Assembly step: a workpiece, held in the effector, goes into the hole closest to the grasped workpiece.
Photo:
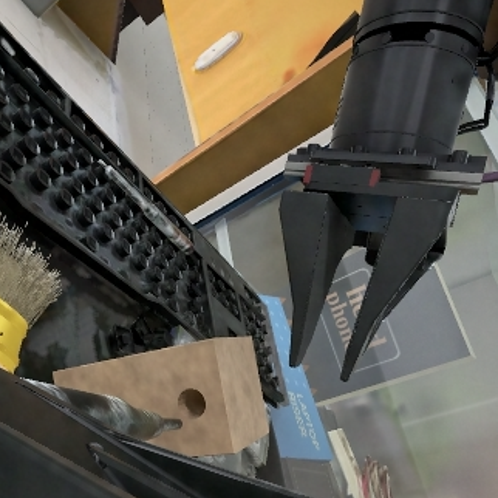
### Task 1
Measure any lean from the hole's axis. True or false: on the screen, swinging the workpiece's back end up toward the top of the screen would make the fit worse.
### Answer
True

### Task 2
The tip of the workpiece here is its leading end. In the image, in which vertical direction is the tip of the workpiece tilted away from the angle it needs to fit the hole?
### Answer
Down

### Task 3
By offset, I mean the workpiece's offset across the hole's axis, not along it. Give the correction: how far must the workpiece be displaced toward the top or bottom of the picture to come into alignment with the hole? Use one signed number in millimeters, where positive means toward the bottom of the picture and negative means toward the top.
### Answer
-5.8 mm

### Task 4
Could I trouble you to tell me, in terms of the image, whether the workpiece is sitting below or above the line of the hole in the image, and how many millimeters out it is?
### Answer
Below, 5.8 mm

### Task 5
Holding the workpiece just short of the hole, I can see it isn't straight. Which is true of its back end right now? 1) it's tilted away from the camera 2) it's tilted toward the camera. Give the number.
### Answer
2

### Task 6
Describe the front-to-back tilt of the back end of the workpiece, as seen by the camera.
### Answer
Leaning toward the camera

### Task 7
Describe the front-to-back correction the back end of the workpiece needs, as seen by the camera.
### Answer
Leaning away from the camera
